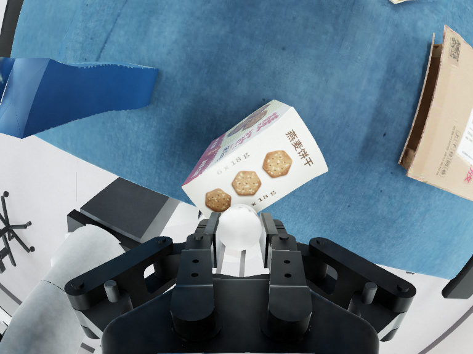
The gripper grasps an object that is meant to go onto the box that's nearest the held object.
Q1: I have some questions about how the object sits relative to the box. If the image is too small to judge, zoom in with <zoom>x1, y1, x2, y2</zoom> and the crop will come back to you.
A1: <zoom>180, 140, 320, 280</zoom>
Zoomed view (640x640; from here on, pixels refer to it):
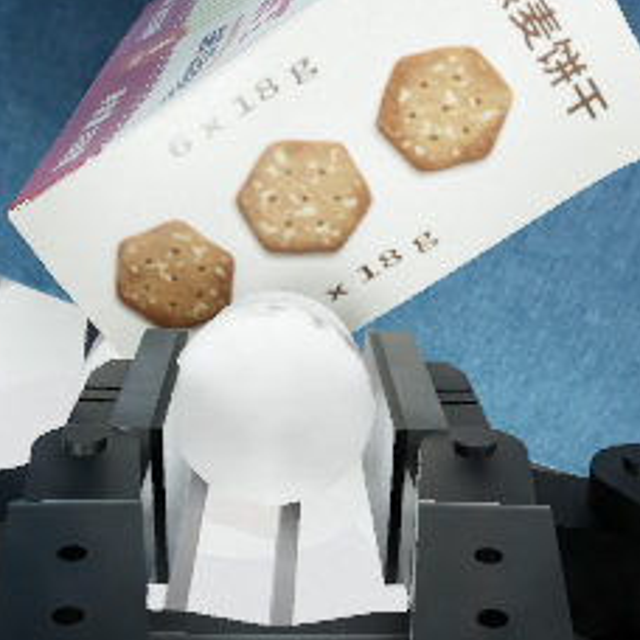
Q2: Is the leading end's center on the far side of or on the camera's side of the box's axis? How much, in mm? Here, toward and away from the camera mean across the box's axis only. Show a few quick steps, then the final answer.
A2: Leading end at [276, 371], box at [266, 225]
Gap along the axis ≈ 8.5 mm
Pushed straight on, it lands at [280, 342]
Its miss has a component of 114.8 px away from the camera
Scale that way ≈ 5.62 px/mm
Offset = 114.8 / 5.62 = 20.4 mm
Answer: 20.4 mm to the far side
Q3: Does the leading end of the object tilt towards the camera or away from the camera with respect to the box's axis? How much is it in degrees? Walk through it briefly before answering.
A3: Leading end at [276, 371]
20 mm back along its center line: [271, 407]
If it were straight, that would be at [268, 451]
The difference has a component of 38.7 px towards the camera
At about 5.86 px/mm, that's 38.7 / 5.86 = 6.6 mm
Its rear end leans asin(6.6 / 20) = 19° that way, so its leading end points away from the camera
Answer: 19° away
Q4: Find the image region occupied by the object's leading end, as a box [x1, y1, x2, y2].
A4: [194, 290, 360, 450]
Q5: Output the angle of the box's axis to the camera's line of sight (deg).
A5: 26
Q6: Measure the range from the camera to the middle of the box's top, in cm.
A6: 15.8 cm
